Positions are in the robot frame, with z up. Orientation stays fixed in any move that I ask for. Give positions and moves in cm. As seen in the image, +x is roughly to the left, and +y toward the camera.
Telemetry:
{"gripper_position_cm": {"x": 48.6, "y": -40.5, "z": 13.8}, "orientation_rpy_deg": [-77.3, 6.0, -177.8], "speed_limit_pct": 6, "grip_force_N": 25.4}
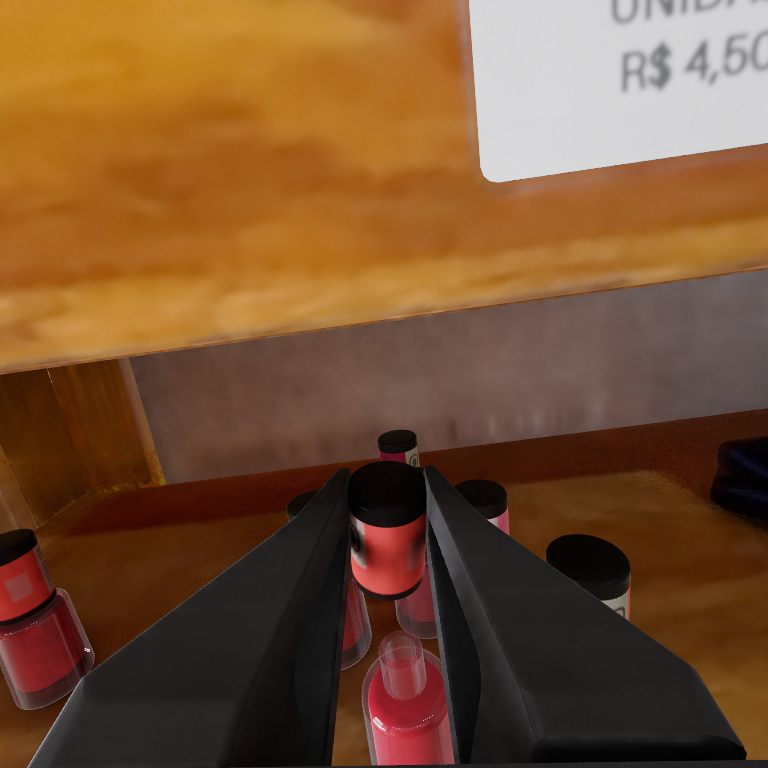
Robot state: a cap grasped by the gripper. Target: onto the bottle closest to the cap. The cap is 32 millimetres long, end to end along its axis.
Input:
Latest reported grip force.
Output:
25.4 N
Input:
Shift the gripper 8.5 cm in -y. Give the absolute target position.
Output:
{"x": 48.6, "y": -49.0, "z": 13.8}
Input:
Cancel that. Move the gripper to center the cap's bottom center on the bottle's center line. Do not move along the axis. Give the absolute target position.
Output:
{"x": 48.5, "y": -39.8, "z": 13.8}
